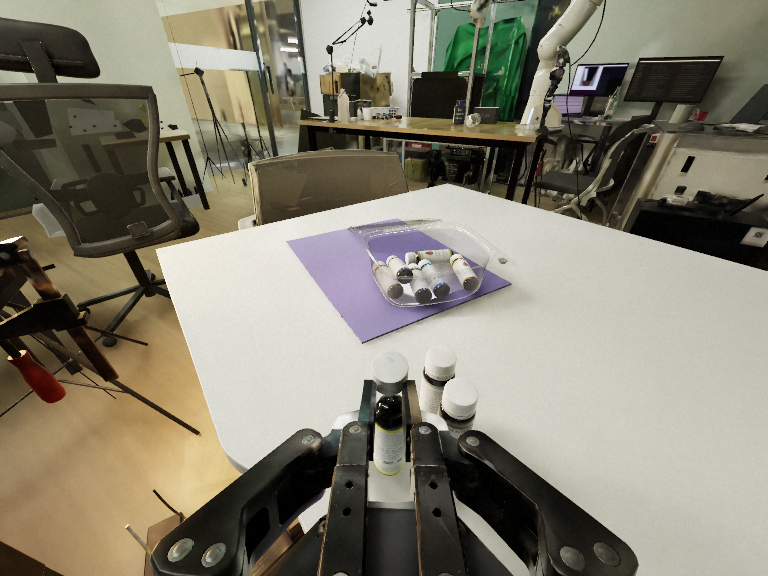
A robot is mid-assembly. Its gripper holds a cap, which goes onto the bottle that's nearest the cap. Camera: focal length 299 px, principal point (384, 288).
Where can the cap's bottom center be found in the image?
(389, 378)

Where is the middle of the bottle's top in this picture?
(391, 402)

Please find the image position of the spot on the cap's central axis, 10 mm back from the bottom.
(389, 369)

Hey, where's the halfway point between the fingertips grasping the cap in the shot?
(389, 394)

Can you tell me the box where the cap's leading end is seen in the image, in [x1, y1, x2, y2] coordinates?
[371, 362, 407, 395]

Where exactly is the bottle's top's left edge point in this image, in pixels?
(378, 402)

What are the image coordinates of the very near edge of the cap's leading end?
(388, 395)

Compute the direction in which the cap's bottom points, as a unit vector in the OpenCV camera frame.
[-0.01, 0.72, 0.69]

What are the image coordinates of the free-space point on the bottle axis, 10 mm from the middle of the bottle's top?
(391, 392)

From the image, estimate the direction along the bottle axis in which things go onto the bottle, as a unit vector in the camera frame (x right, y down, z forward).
[-0.01, 0.84, 0.55]

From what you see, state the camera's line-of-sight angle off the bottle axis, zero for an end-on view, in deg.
36

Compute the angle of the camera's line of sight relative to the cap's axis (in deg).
29

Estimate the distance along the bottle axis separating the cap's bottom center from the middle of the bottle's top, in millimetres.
22

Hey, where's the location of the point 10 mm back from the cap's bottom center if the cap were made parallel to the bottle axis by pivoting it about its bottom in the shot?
(389, 366)

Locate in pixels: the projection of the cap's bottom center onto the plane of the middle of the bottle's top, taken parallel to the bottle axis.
(388, 401)

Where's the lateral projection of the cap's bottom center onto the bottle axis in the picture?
(392, 379)

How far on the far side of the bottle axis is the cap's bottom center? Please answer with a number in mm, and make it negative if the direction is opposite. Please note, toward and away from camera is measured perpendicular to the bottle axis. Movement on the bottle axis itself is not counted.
+1

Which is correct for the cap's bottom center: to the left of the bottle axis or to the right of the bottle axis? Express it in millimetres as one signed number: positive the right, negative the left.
-2

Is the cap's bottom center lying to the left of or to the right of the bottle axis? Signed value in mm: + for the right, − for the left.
-2

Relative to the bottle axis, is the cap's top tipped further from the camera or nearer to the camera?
nearer

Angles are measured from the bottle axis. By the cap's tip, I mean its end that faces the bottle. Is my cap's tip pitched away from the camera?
Yes.
